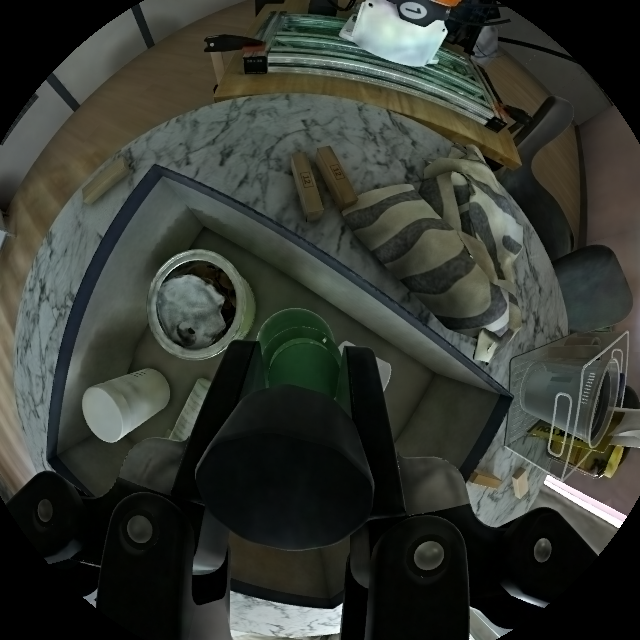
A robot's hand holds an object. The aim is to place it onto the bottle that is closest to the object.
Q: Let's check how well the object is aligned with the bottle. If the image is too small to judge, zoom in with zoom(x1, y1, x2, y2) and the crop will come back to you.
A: zoom(160, 280, 410, 530)
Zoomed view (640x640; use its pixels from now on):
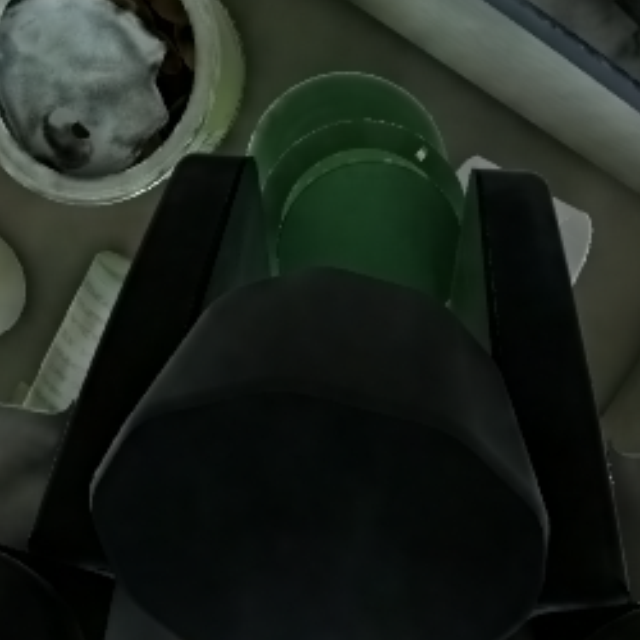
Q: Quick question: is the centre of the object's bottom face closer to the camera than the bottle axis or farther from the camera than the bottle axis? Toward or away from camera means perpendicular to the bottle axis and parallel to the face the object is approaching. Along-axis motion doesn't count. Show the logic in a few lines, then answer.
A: Leading end at [336, 420], bottle at [371, 254]
Gap along the axis ≈ 27.5 mm
Pushed straight on, it lands at [332, 302]
Its miss has a component of 41.9 px farther from the camera
Scale that way ≈ 9.03 px/mm
Offset = 41.9 / 9.03 = 4.6 mm
So: farther
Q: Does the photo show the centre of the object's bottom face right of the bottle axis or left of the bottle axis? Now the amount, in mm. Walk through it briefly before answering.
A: Leading end at [336, 420], bottle at [371, 254]
Gap along the axis ≈ 27.5 mm
Pushed straight on, it lands at [332, 302]
Its miss has a component of 45.5 px left
Scale that way ≈ 9.43 px/mm
Offset = 45.5 / 9.43 = 4.8 mm
So: 4.8 mm left
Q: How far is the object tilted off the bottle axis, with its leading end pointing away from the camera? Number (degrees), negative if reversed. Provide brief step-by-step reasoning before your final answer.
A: Leading end at [336, 420]
10 mm back along its center line: [319, 519]
If it were straight, that would be at [341, 505]
The difference has a component of 13.6 px farther from the camera
At about 14.75 px/mm, that's 13.6 / 14.75 = 0.9 mm
Its tail end leans asin(0.9 / 10) = 5° that way, so its leading end points closer to the camera
So: -5
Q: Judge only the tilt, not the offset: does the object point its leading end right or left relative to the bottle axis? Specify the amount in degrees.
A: 8° right
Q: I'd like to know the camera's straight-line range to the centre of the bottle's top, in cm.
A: 6.9 cm
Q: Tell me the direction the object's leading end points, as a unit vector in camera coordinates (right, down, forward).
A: [0.00, -0.10, 1.00]
